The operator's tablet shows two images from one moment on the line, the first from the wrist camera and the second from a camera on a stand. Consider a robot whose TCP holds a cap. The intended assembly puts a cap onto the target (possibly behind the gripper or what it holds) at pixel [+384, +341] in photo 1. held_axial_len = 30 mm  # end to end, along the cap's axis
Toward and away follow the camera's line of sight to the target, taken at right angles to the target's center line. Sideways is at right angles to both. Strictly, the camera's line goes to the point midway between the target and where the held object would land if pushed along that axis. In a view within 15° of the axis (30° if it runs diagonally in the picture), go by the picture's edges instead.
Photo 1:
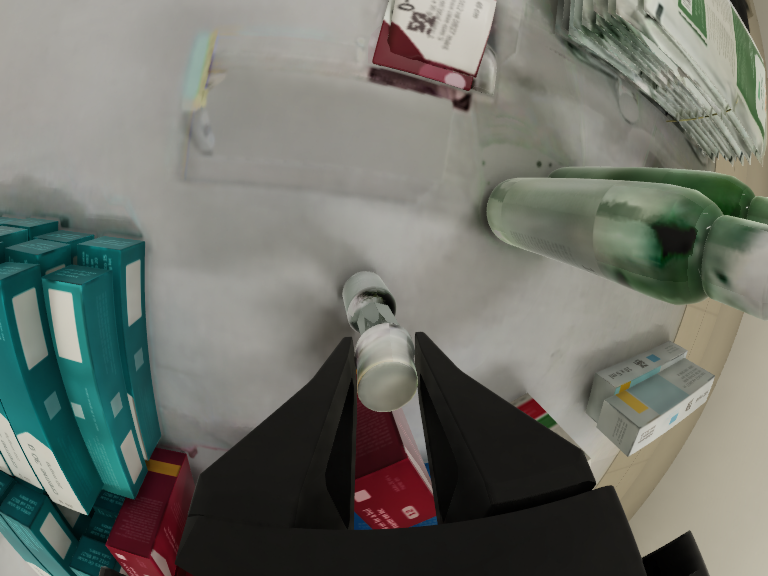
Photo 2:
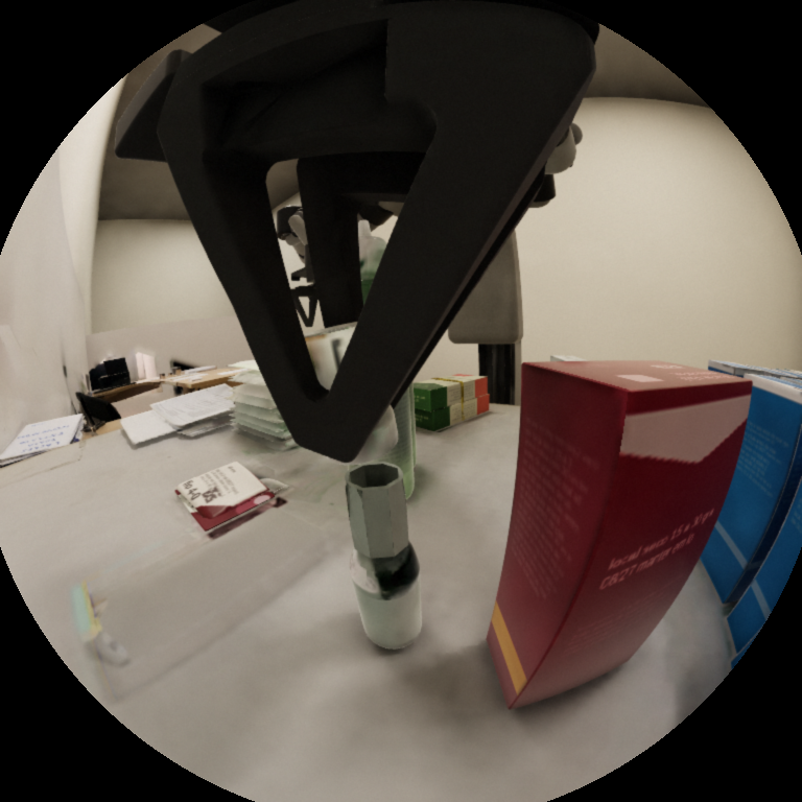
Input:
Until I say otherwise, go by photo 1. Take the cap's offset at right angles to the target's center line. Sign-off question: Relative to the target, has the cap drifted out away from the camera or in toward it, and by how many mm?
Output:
In toward the camera, 2 mm

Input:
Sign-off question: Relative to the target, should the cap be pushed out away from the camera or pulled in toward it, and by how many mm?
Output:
Out away from the camera, 2 mm

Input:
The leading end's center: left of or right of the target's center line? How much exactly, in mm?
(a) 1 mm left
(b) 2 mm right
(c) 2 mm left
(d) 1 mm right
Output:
c

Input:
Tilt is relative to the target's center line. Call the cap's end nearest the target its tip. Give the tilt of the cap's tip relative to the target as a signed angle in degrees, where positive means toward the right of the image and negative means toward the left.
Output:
+6°

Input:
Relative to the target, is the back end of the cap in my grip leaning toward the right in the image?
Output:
No

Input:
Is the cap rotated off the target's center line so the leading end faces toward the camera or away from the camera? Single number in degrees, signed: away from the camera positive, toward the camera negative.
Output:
7

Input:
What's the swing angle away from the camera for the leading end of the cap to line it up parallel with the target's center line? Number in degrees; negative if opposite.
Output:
-7

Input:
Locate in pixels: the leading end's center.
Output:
[383, 348]

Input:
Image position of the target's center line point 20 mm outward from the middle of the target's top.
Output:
[395, 365]

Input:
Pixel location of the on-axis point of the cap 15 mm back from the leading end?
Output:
[385, 366]

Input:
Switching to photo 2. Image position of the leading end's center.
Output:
[360, 443]

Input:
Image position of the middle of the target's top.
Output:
[373, 474]

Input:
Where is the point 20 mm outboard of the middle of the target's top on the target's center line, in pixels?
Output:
[366, 403]

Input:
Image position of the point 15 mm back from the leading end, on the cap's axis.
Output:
[346, 388]

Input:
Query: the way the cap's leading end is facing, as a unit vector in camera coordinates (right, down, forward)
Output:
[0.17, 0.93, 0.33]

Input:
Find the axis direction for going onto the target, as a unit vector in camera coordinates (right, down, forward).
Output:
[0.06, 0.97, 0.22]

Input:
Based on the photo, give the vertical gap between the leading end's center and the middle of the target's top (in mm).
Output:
10

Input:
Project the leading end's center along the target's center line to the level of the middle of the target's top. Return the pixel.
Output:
[364, 477]

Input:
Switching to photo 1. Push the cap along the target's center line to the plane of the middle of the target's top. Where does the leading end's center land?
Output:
[379, 337]
